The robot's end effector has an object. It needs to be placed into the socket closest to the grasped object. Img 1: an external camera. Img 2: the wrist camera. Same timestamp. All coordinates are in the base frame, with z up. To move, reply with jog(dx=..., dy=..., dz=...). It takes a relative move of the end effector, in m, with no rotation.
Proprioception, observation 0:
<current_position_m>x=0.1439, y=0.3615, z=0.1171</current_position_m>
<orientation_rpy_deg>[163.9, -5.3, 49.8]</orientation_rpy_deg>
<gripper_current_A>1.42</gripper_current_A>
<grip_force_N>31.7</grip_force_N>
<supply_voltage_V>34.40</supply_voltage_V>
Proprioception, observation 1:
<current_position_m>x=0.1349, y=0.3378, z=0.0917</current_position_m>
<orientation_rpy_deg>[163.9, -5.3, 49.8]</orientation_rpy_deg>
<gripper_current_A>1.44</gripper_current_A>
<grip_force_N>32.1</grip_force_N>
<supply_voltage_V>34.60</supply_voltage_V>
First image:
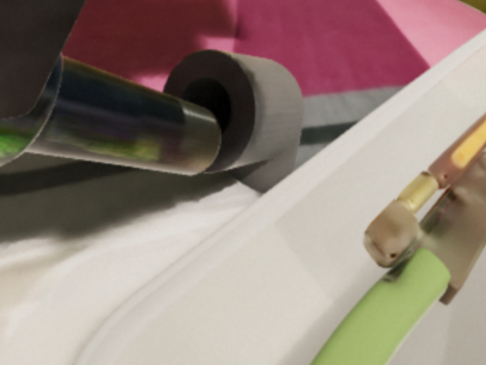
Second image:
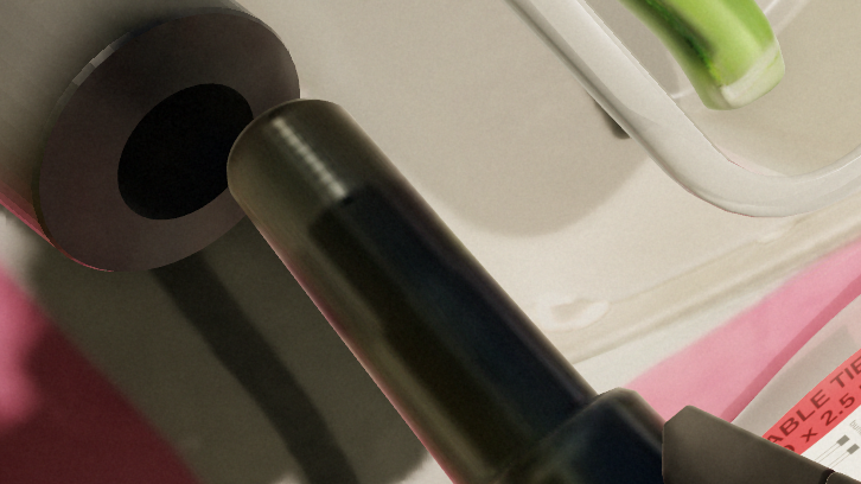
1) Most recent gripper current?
1.44 A
